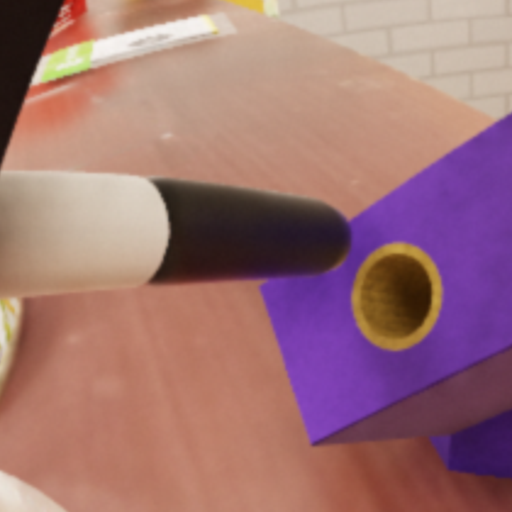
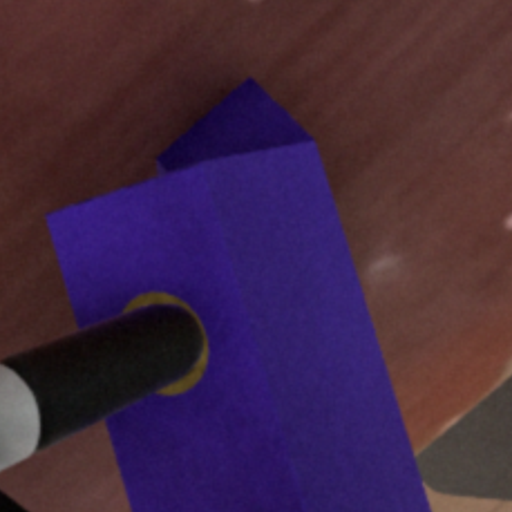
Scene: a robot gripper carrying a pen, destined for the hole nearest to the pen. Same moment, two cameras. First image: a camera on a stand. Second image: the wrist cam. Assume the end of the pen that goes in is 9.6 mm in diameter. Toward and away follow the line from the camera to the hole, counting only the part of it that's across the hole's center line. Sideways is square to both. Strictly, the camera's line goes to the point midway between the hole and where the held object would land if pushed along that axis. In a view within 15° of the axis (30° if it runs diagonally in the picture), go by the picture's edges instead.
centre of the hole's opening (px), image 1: (395, 296)
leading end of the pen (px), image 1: (328, 238)
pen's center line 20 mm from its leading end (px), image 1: (205, 232)
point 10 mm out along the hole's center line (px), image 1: (342, 286)
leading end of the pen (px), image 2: (180, 334)
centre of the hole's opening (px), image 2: (161, 343)
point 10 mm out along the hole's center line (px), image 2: (119, 362)
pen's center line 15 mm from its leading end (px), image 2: (97, 371)
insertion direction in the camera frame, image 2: [0.59, -0.10, 0.80]
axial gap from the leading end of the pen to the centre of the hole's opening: 7.2 mm
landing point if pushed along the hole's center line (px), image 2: (209, 321)
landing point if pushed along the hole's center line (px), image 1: (366, 248)
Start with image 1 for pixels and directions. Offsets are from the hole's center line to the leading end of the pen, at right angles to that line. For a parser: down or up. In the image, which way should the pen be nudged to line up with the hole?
down
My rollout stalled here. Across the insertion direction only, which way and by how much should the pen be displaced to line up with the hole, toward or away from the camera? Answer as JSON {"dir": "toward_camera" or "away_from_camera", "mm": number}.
{"dir": "toward_camera", "mm": 5.7}
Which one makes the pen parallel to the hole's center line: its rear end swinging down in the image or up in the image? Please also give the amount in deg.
6 degrees up
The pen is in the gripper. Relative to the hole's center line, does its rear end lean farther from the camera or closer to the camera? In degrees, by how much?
7 degrees closer
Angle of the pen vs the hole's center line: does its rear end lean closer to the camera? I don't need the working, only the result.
yes
